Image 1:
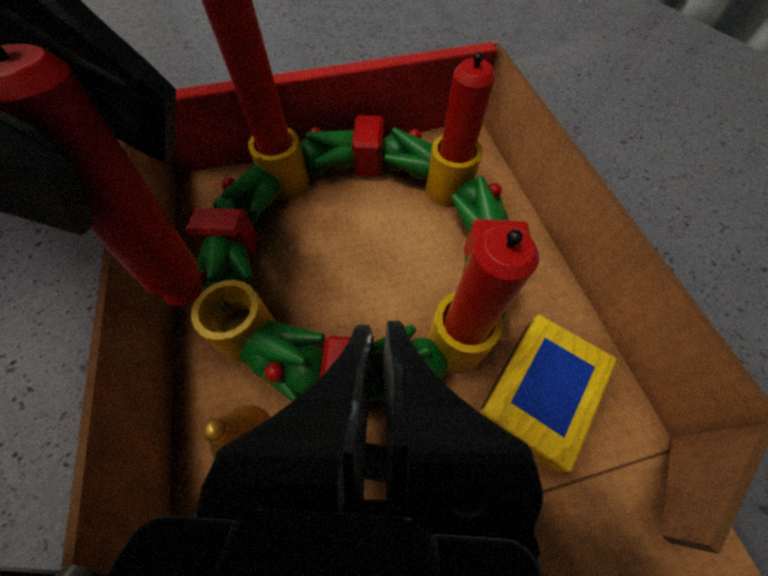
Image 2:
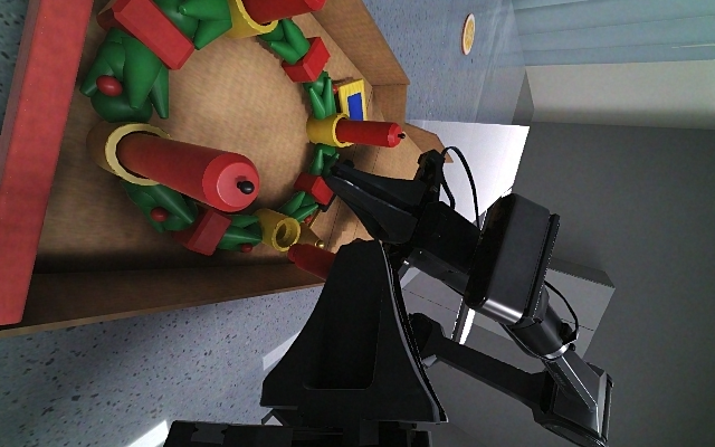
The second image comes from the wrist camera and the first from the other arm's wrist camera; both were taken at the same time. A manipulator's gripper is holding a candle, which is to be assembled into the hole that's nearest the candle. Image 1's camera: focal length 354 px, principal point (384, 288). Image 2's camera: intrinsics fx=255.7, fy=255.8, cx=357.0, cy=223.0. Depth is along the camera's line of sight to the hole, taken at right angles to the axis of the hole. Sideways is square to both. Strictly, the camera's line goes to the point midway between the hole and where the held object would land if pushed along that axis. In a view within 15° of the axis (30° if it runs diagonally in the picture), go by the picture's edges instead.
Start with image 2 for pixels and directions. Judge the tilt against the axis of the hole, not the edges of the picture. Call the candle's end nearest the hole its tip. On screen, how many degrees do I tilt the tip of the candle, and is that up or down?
2°, up

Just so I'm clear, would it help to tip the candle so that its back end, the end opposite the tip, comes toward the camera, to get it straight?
No

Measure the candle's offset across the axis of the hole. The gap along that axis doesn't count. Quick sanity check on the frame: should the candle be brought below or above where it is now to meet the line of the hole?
Above
